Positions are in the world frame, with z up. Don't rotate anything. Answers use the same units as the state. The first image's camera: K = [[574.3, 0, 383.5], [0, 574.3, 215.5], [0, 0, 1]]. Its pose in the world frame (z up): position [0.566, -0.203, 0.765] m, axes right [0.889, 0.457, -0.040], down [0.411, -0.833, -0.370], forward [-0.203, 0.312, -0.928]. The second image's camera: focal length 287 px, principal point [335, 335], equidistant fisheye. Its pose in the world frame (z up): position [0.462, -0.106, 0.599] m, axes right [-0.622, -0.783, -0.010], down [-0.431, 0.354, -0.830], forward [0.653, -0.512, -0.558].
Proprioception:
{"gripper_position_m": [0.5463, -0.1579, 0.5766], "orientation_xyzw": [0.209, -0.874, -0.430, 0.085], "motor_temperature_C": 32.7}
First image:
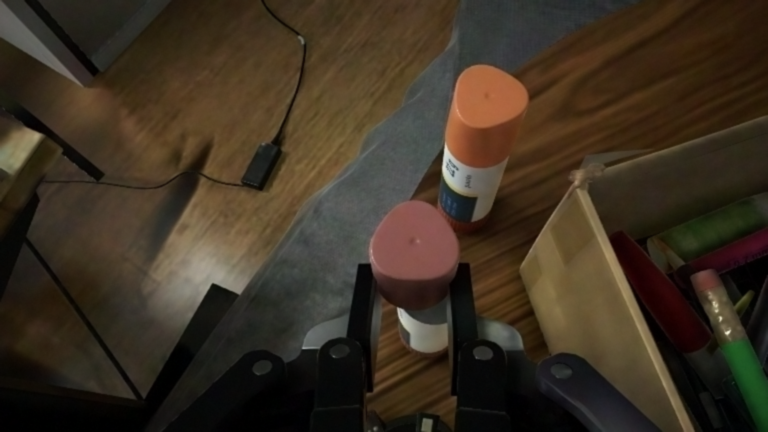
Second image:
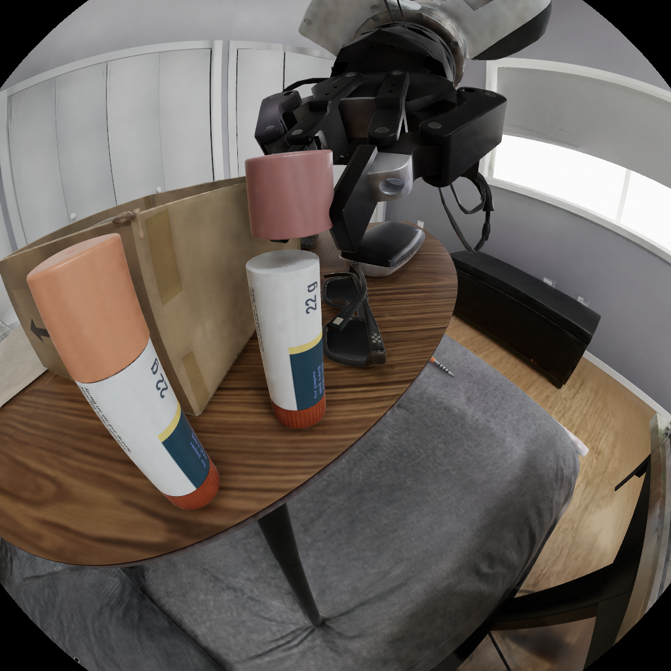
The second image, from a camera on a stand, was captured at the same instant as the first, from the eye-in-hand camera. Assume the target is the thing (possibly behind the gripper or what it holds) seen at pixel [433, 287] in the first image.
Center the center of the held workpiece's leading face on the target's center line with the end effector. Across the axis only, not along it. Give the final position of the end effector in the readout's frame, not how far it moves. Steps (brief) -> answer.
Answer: Now at [0.5463, -0.1579, 0.5766]
Move by [0.0073, 0.0013, 0.0000]
x: 0.5463 + 0.0073 = 0.5536
y: -0.1579 + 0.0013 = -0.1566
z: 0.5766 + 0.0000 = 0.5766
So: [0.5536, -0.1566, 0.5766]
